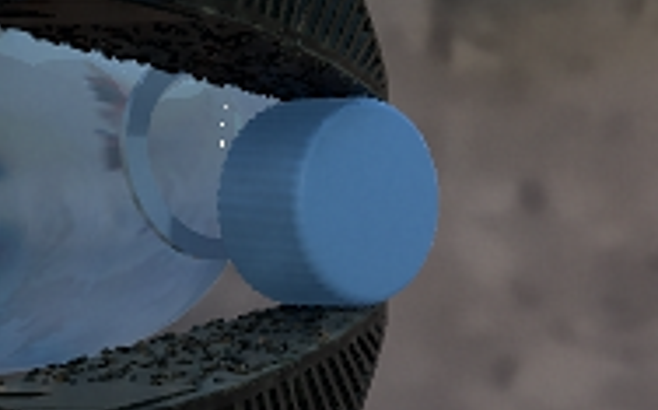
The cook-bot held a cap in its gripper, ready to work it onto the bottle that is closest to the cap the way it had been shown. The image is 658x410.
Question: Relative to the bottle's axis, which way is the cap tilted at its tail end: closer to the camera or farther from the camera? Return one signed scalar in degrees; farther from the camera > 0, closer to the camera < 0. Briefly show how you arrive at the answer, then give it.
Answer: Leading end at (299, 202)
10 mm back along its center line: (353, 201)
If it were straight, that would be at (357, 195)
The difference has a component of 3.9 px closer to the camera
At about 4.39 px/mm, that's 3.9 / 4.39 = 0.9 mm
Its tail end leans asin(0.9 / 10) = 5° that way, so its leading end points farther from the camera
Answer: -5
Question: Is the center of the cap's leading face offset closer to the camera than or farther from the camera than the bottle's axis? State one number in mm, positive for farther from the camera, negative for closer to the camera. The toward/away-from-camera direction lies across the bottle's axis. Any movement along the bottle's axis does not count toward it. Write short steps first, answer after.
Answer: Leading end at (299, 202), bottle at (269, 147)
Gap along the axis ≈ 4.8 mm
Pushed straight on, it lands at (272, 205)
Its miss has a component of 6.5 px closer to the camera
Scale that way ≈ 4.69 px/mm
Offset = 6.5 / 4.69 = 1.4 mm
Answer: -1.4
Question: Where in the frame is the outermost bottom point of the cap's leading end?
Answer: (308, 303)
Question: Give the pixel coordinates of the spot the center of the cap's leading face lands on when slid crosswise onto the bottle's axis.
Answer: (296, 143)
